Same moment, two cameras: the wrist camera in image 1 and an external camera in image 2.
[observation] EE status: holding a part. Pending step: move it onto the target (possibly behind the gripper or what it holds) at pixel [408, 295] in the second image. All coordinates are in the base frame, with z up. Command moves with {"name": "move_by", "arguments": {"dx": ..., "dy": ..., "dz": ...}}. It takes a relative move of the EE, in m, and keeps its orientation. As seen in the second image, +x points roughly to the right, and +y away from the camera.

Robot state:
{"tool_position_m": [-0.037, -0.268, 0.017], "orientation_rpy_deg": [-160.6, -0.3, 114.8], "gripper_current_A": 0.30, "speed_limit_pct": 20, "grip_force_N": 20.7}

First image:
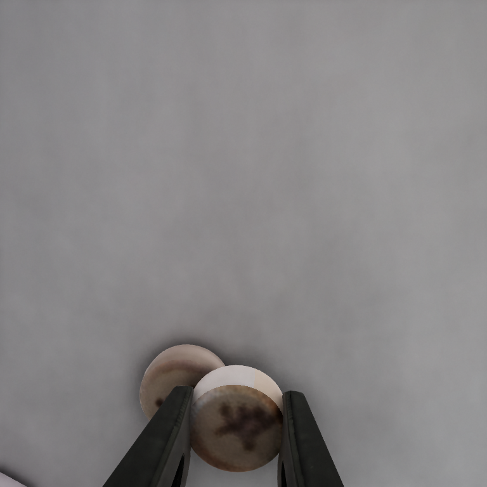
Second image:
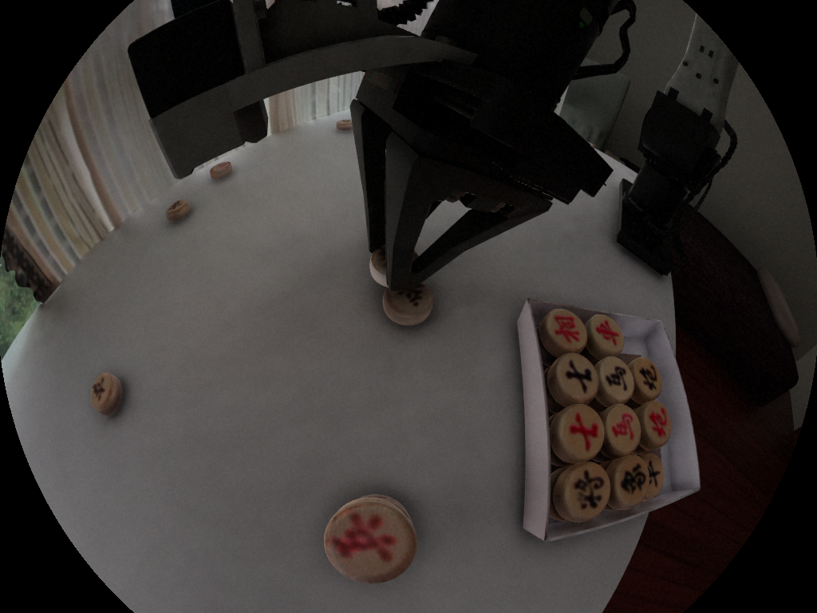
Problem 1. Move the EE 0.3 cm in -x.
{"name": "move_by", "arguments": {"dx": -0.003, "dy": 0.000, "dz": 0.000}}

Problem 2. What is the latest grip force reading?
20.7 N

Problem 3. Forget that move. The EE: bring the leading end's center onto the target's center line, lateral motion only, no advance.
{"name": "move_by", "arguments": {"dx": 0.008, "dy": -0.014, "dz": 0.000}}
